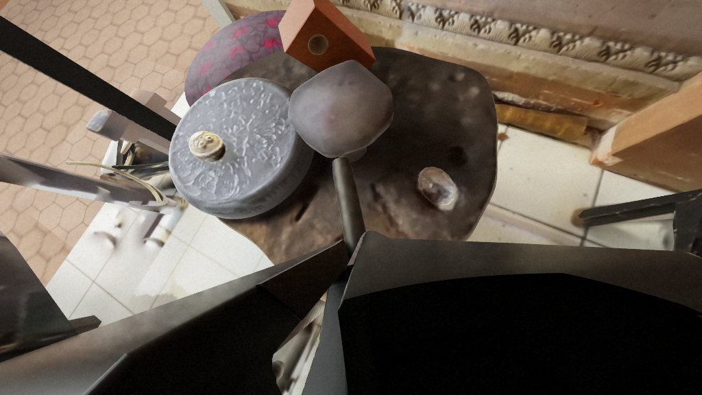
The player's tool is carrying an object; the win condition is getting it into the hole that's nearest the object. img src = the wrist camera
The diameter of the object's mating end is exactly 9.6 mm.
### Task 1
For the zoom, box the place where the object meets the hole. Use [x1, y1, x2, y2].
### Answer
[210, 0, 470, 260]
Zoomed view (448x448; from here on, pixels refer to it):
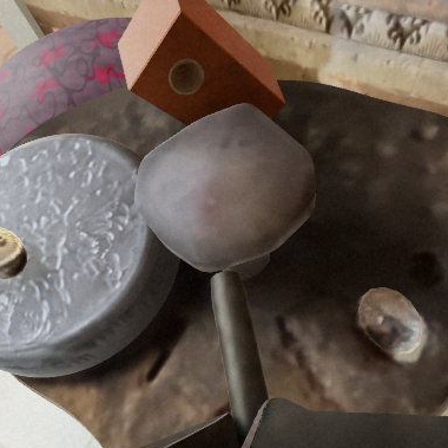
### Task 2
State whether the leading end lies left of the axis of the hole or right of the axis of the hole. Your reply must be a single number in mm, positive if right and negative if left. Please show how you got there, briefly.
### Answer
Leading end at [225, 278], hole at [186, 77]
Gap along the axis ≈ 76.7 mm
Pushed straight in, it lands at [169, 82]
Its miss has a component of 18.1 px left
Scale that way ≈ 2.93 px/mm
Offset = 18.1 / 2.93 = 6.2 mm
Answer: -6.2
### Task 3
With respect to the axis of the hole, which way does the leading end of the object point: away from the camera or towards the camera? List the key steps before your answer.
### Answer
Leading end at [225, 278]
30 mm back along its center line: [245, 381]
If it were straight, that would be at [254, 380]
The difference has a component of 1.2 px towards the camera
At about 0.76 px/mm, that's 1.2 / 0.76 = 1.6 mm
Its tail end leans asin(1.6 / 30) = 3° that way, so its leading end points away from the camera
Answer: away
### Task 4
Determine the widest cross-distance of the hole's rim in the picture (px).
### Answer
32 px
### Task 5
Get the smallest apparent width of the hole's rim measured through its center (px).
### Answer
30 px
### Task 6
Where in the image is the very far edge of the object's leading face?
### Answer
[227, 286]
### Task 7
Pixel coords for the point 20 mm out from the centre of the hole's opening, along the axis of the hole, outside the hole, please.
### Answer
[200, 121]
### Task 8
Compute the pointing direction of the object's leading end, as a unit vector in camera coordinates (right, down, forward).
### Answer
[-0.19, -0.92, 0.34]
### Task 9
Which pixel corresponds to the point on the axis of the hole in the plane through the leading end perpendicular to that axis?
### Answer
[246, 272]
